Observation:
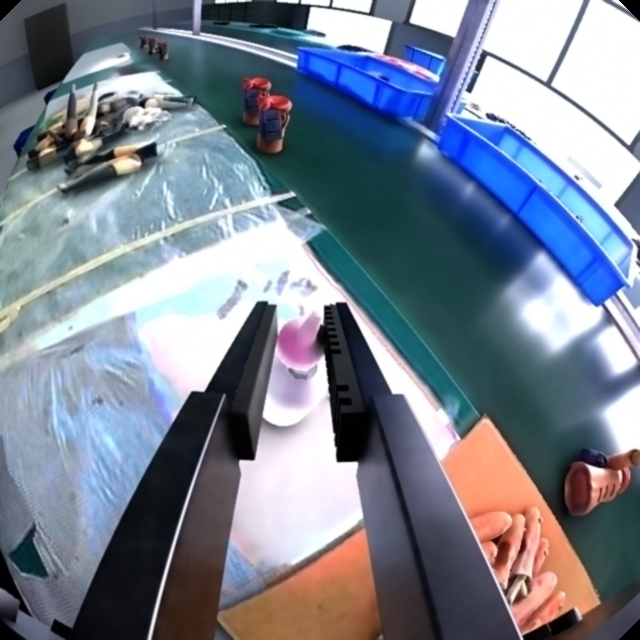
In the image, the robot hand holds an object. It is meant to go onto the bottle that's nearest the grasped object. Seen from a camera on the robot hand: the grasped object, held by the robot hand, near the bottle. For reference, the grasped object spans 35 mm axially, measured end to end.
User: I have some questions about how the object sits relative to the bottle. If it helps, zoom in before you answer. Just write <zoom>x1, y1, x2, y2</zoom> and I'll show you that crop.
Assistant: <zoom>210, 220, 450, 460</zoom>
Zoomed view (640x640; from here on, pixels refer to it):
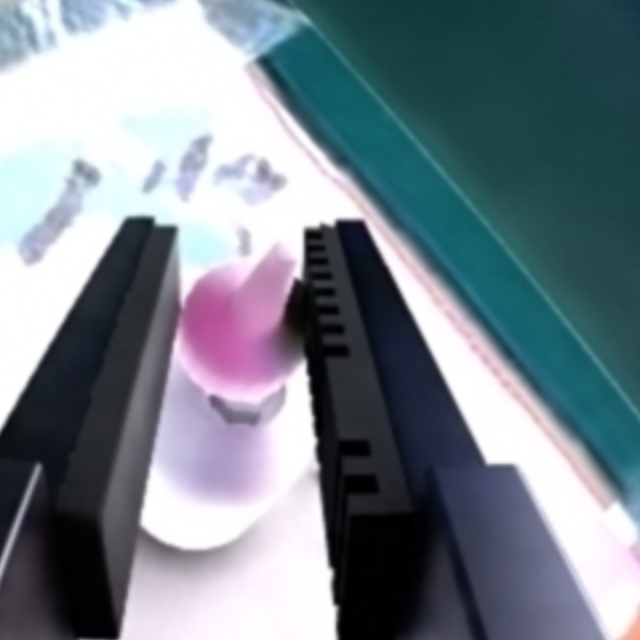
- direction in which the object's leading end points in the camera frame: [-0.18, 0.32, 0.93]

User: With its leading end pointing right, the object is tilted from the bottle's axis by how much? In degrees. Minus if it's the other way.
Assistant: -4

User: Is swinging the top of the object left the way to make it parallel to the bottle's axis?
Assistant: yes

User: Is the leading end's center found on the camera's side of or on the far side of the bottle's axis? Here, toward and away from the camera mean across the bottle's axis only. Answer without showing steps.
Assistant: camera's side

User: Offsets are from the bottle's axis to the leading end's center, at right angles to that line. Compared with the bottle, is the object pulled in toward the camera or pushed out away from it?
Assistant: Pulled in
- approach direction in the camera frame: [-0.16, 0.52, 0.84]
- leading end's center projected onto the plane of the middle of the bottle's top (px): [221, 415]

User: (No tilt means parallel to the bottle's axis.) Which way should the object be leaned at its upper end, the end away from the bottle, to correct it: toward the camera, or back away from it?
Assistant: Back away from it
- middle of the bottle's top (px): [248, 378]
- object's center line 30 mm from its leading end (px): [274, 264]
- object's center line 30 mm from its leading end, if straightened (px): [269, 205]
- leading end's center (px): [238, 339]
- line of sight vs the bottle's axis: 24 degrees
